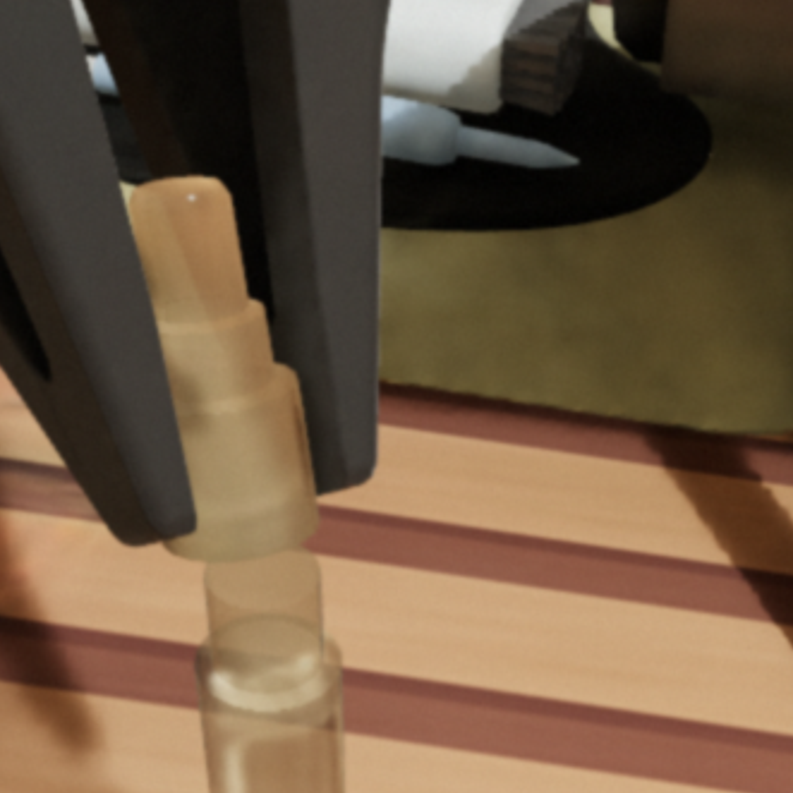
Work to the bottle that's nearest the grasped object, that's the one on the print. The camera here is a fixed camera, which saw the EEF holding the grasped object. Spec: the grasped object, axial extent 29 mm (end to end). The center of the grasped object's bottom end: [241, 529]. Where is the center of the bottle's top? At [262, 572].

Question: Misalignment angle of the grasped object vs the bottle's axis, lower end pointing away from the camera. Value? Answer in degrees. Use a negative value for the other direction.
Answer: -15
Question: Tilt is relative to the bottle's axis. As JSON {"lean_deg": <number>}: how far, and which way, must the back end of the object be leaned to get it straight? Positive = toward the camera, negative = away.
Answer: {"lean_deg": 15}
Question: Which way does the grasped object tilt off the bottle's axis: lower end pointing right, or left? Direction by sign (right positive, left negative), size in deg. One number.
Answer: 6
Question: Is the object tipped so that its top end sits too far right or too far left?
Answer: left
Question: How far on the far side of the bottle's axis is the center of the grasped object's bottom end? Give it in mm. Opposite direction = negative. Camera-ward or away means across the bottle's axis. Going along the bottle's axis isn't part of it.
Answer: 0.6
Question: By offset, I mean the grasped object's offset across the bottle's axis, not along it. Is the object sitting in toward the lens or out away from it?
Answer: out
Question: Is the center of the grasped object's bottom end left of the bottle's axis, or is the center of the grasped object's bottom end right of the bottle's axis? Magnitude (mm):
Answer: left, 1.6 mm
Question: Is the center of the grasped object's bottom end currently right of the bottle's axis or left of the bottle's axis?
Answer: left
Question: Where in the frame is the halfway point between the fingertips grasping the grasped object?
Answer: [250, 518]
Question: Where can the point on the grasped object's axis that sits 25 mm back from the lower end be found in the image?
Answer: [187, 239]
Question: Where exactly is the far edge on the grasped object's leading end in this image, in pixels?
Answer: [241, 498]
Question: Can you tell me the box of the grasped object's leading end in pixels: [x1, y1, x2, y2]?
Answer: [162, 497, 318, 563]
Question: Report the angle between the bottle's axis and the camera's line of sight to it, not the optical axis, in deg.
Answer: 51 degrees
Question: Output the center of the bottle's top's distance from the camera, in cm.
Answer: 14.3 cm
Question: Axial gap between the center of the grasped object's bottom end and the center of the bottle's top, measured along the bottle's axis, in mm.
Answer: 4.5 mm
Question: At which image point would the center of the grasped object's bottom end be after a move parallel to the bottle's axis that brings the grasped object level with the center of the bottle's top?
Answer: [244, 568]
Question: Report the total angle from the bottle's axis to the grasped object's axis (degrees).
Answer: 16 degrees
